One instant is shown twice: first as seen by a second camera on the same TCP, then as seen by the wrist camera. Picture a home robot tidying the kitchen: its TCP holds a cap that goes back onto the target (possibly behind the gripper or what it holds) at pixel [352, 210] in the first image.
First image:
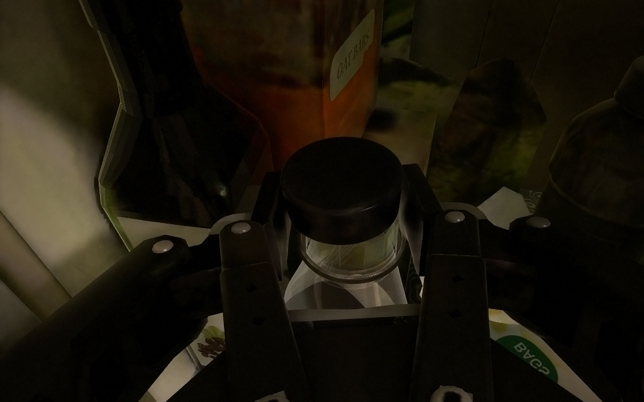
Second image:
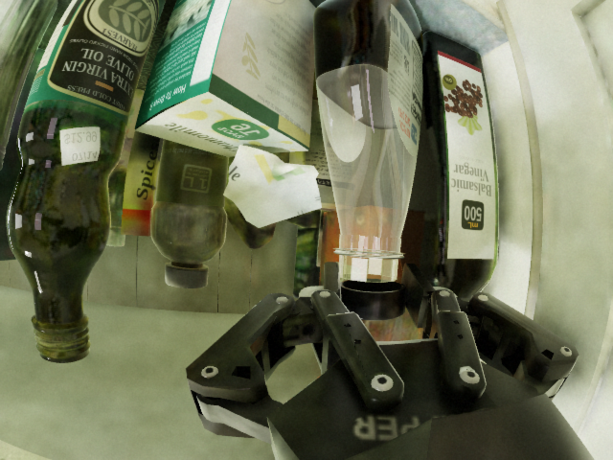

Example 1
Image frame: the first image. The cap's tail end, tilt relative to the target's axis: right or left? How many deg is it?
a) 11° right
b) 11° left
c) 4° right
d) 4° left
d
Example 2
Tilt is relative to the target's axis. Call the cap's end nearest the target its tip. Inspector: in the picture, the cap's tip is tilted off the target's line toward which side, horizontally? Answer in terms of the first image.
Right
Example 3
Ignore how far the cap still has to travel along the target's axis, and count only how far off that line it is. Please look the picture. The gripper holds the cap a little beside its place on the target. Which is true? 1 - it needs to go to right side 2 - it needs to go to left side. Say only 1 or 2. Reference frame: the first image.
1
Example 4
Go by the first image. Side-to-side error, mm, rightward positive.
-3 mm
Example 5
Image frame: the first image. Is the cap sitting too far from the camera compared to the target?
No
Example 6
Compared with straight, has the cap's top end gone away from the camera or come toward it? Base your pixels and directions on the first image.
Away
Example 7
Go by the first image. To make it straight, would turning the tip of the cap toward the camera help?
No
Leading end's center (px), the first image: (343, 204)
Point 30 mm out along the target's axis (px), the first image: (354, 141)
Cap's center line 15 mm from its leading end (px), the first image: (340, 170)
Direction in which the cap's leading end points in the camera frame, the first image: [0.09, 0.74, 0.67]
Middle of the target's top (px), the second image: (367, 277)
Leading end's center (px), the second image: (372, 284)
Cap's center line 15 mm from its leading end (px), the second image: (371, 309)
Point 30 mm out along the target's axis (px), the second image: (361, 328)
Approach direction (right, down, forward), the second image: [0.07, -1.00, 0.01]
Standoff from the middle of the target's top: 4 mm
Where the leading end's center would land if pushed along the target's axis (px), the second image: (373, 278)
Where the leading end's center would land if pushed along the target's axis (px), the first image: (342, 211)
